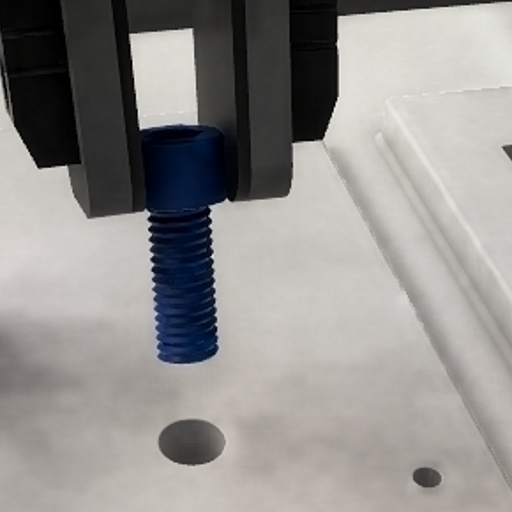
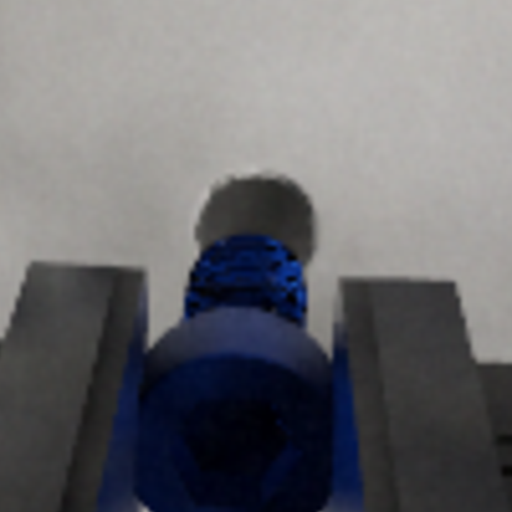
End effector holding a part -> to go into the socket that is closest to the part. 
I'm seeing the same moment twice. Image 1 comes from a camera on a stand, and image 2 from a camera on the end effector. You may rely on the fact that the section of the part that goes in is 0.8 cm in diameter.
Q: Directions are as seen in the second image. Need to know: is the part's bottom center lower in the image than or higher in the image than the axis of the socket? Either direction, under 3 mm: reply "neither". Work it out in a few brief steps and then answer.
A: Bottom at (247, 287), socket at (254, 230)
Gap along the axis ≈ 11.7 mm
Pushed straight in, it lands at (246, 288)
Its miss has a component of 58.2 px toward the bottom of the picture
Scale that way ≈ 13.71 px/mm
Offset = 58.2 / 13.71 = 4.2 mm
Answer: Lower
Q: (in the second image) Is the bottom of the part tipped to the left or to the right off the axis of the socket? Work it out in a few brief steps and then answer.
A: Bottom at (247, 287)
20 mm back along its center line: (237, 400)
If it were straight, that would be at (248, 286)
The difference has a component of 10.4 px to the left
At about 16.79 px/mm, that's 10.4 / 16.79 = 0.6 mm
Its back end leans asin(0.6 / 20) = 2° that way, so its bottom points to the right
Answer: Right
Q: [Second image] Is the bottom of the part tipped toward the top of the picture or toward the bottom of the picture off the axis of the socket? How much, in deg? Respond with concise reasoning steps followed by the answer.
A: Bottom at (247, 287)
20 mm back along its center line: (237, 400)
If it were straight, that would be at (248, 286)
The difference has a component of 114.2 px toward the bottom of the picture
At about 16.63 px/mm, that's 114.2 / 16.63 = 6.9 mm
Its back end leans asin(6.9 / 20) = 20° that way, so its bottom points toward the top of the picture
Answer: 20° up
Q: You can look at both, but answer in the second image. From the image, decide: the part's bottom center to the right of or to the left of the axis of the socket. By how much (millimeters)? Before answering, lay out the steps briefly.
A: Bottom at (247, 287), socket at (254, 230)
Gap along the axis ≈ 11.7 mm
Pushed straight in, it lands at (246, 288)
Its miss has a component of 8.4 px to the left
Scale that way ≈ 13.8 px/mm
Offset = 8.4 / 13.8 = 0.6 mm
Answer: 0.6 mm left
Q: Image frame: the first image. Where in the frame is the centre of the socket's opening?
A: (192, 441)
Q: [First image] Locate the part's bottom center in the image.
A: (188, 353)
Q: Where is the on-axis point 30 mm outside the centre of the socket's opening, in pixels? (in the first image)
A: (192, 256)
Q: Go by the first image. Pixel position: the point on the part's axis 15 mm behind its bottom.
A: (181, 241)
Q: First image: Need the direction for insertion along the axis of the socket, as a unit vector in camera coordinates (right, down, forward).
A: [-0.03, 0.70, 0.71]
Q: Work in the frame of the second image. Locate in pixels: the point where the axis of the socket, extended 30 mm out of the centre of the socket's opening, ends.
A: (257, 216)
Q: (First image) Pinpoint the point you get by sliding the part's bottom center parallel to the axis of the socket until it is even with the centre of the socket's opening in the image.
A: (188, 419)
